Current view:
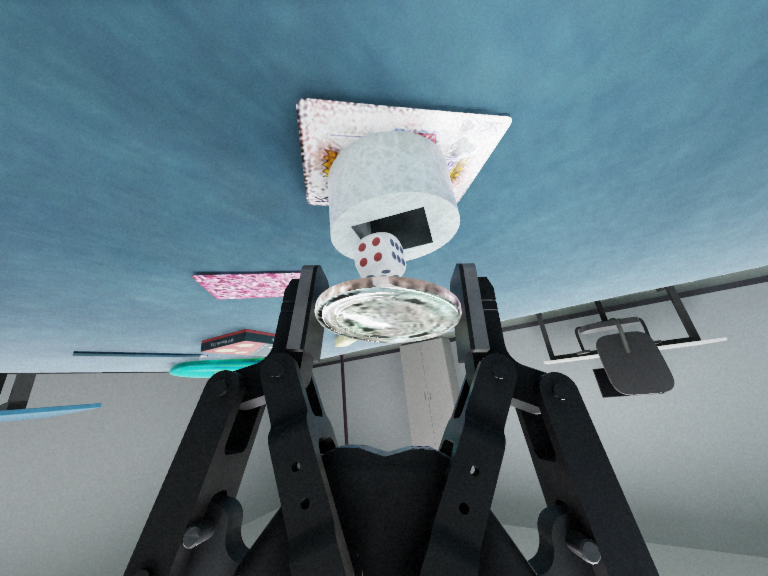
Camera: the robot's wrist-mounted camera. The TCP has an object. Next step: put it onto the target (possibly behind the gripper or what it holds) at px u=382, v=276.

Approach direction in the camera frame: [-0.11, -0.93, 0.35]
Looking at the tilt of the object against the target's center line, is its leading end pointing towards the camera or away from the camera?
Away
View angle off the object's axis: 66°
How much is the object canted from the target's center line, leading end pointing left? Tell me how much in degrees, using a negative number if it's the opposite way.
-7
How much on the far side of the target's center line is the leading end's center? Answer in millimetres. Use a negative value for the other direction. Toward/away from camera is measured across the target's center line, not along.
2.6
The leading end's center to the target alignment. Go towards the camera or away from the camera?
Towards
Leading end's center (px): x=387, y=313
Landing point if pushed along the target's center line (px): x=383, y=279
